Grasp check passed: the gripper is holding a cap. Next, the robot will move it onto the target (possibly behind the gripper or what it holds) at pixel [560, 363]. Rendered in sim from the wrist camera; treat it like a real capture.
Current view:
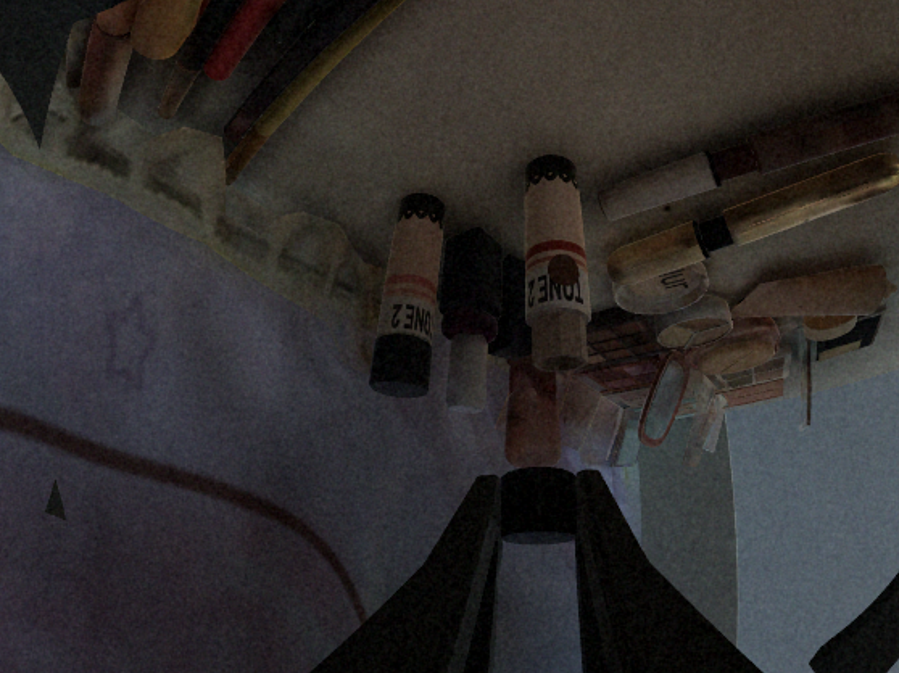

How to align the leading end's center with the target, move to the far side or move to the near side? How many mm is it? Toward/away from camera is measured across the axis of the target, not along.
Near side, 0.4 mm

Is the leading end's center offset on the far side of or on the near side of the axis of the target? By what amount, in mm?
Far side, 0.4 mm

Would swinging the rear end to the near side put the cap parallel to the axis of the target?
No
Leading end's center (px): (538, 478)
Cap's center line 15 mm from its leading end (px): (539, 534)
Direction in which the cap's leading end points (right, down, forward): [0.01, -0.75, 0.66]
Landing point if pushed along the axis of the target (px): (537, 364)
